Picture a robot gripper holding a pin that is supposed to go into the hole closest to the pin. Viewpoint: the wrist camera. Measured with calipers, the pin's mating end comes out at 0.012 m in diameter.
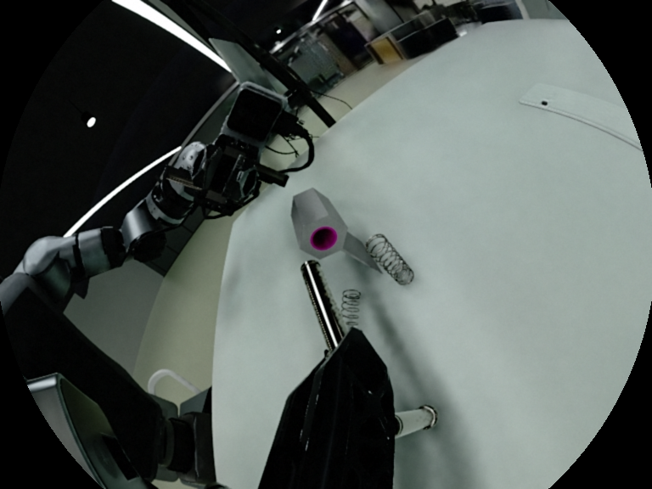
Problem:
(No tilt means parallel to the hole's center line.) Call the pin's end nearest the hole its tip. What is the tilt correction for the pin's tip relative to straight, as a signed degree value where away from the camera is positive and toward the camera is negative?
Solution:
+8°

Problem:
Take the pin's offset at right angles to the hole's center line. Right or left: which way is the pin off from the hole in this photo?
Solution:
It's off to the left.

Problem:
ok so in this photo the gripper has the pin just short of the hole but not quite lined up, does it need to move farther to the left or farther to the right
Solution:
farther to the right

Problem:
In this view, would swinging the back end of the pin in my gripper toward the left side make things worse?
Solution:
No

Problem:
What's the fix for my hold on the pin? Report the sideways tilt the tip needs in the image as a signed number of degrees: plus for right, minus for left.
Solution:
2°
